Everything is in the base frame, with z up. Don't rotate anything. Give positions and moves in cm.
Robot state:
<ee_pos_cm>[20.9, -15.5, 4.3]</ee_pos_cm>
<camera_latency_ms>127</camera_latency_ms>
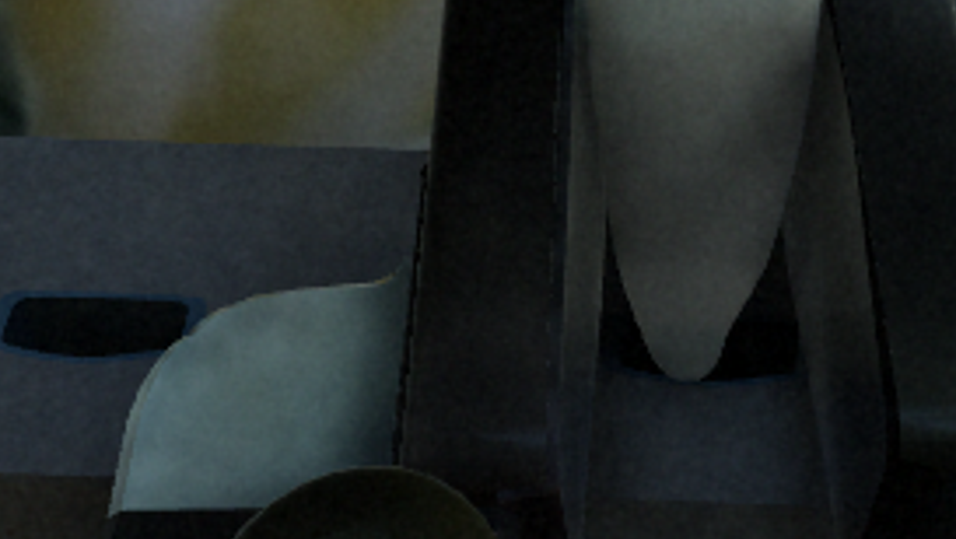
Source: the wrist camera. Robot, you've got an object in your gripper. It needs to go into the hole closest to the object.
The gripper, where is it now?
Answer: [20.9, -15.5, 4.3]
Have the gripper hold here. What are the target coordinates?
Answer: [20.9, -15.5, 4.3]
